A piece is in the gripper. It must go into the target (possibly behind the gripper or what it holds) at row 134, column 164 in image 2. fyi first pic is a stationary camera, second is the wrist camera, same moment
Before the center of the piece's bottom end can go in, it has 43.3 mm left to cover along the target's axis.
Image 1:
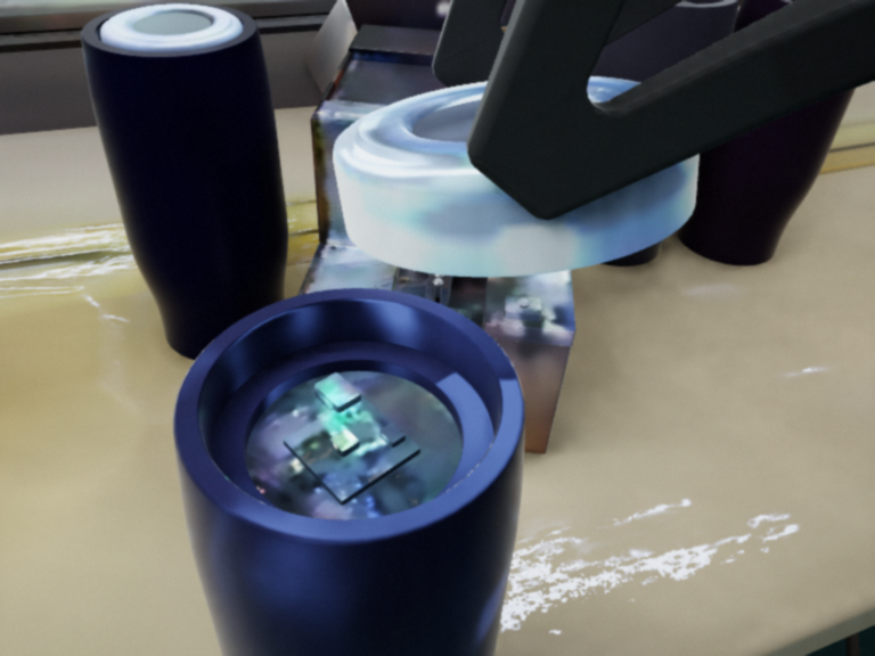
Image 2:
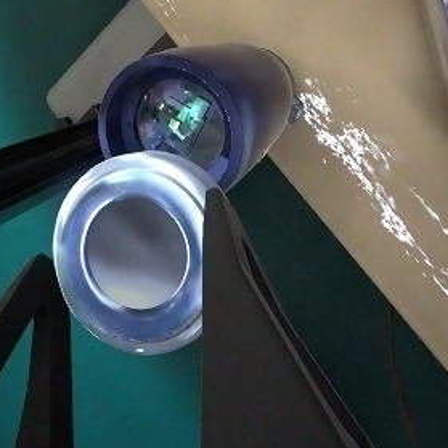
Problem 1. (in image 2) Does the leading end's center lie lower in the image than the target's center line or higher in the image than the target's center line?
Lower
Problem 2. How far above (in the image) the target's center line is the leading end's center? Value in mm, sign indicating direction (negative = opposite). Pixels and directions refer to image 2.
-24.9
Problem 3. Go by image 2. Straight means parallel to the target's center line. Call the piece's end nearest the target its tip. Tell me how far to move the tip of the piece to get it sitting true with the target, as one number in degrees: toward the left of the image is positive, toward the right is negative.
-6°
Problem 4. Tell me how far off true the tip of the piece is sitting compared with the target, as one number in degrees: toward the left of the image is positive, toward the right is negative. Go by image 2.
6°
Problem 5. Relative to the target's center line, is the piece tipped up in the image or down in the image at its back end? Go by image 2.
Up
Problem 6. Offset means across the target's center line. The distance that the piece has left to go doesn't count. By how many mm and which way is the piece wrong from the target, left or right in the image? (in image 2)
16.0 mm right
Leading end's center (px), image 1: (514, 200)
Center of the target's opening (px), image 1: (353, 390)
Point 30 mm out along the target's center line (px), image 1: (348, 274)
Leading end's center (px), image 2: (152, 239)
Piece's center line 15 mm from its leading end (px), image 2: (134, 253)
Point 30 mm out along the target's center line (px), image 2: (130, 153)
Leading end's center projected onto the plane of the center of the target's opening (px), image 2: (198, 193)
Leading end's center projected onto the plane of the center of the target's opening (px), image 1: (490, 376)
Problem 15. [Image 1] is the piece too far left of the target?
no
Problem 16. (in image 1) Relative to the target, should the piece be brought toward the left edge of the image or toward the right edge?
It should be brought toward the left edge.
